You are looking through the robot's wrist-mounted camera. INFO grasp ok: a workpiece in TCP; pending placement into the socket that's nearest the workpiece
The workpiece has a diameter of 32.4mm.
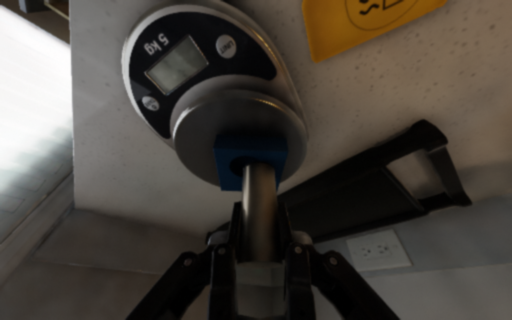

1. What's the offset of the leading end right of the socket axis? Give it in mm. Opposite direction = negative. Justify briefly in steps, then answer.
Leading end at (258, 171), socket at (246, 167)
Gap along the axis ≈ 1.5 mm
Pushed straight in, it lands at (258, 170)
Its miss has a component of 12.3 px right
Scale that way ≈ 0.98 px/mm
Offset = 12.3 / 0.98 = 12.6 mm
Final answer: +12.6
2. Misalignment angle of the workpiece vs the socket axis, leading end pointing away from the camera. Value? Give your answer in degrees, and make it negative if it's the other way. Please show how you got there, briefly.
If it were straight, the workpiece would be seen about 51° from end-on
It's seen about 53° from end-on
Its tail end leans 53 - 51 = 2° away from the camera, so its leading end points toward the camera
Final answer: -2
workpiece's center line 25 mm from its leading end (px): (259, 193)
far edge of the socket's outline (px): (246, 177)
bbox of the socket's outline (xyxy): [229, 155, 263, 177]
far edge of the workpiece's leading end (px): (258, 180)
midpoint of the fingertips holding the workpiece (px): (259, 209)
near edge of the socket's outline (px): (246, 155)
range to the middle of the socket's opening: 16.4 cm
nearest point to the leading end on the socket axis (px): (246, 168)
